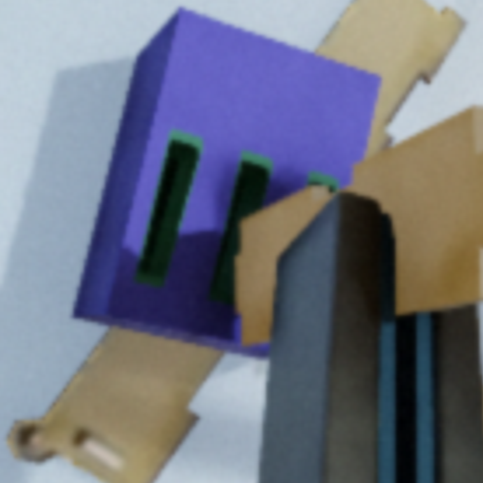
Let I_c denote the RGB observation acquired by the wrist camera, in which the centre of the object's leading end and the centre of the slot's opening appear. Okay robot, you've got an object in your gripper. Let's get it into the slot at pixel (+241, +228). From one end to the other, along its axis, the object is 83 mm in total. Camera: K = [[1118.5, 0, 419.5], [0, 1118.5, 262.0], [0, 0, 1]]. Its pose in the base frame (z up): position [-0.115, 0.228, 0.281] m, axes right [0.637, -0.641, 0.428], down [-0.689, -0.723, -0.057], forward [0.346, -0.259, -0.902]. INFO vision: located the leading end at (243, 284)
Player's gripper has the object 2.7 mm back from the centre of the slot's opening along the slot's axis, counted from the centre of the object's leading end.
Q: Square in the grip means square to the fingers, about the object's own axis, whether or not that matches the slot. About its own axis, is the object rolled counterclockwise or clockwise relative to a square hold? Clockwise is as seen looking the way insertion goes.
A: counterclockwise
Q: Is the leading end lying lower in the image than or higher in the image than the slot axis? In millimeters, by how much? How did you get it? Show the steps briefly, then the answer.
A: Leading end at (243, 284), slot at (241, 228)
Gap along the axis ≈ 2.7 mm
Pushed straight in, it lands at (238, 285)
Its miss has a component of 55.1 px toward the bottom of the picture
Scale that way ≈ 5.78 px/mm
Offset = 55.1 / 5.78 = 9.5 mm
Answer: 9.5 mm lower
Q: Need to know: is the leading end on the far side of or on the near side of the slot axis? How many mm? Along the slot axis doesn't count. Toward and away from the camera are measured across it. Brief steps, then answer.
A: Leading end at (243, 284), slot at (241, 228)
Gap along the axis ≈ 2.7 mm
Pushed straight in, it lands at (238, 285)
Its miss has a component of 15.6 px to the near side
Scale that way ≈ 5.6 px/mm
Offset = 15.6 / 5.6 = 2.8 mm
Answer: 2.8 mm to the near side
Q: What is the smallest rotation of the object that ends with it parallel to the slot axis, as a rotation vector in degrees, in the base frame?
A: [1, -5, 0]
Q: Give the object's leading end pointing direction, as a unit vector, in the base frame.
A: [-0.08, -0.02, -1.00]
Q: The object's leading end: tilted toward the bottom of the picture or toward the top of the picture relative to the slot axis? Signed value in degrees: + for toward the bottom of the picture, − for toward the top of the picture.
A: 3
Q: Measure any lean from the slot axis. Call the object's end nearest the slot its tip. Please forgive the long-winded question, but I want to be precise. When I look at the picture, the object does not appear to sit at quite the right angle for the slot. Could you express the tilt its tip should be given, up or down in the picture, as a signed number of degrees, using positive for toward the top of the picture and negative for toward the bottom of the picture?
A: +3°
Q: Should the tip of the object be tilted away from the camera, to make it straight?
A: Yes
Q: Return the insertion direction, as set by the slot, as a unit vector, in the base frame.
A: [0.00, 0.00, -1.00]
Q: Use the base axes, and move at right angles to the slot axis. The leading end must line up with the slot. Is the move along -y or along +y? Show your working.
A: Move toward the bottom of the picture ≈ -9.5 mm, along [-0.52, -0.85, 0.00]
Move to the far side ≈ 2.8 mm, along [0.85, -0.52, 0.00]
y: -9.5 × -0.85 + 2.8 × -0.52 = 6.6 mm
Answer: +y
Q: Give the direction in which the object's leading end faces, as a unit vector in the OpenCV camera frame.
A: [-0.46, 0.13, 0.88]
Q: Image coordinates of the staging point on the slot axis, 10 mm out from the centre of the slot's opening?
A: (259, 222)
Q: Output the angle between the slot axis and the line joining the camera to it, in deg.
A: 17
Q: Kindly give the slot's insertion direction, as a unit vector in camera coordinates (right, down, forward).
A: [-0.43, 0.06, 0.90]
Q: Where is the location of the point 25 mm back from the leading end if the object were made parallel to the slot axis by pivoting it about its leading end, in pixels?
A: (290, 278)
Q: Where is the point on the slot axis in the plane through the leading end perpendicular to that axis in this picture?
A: (246, 226)
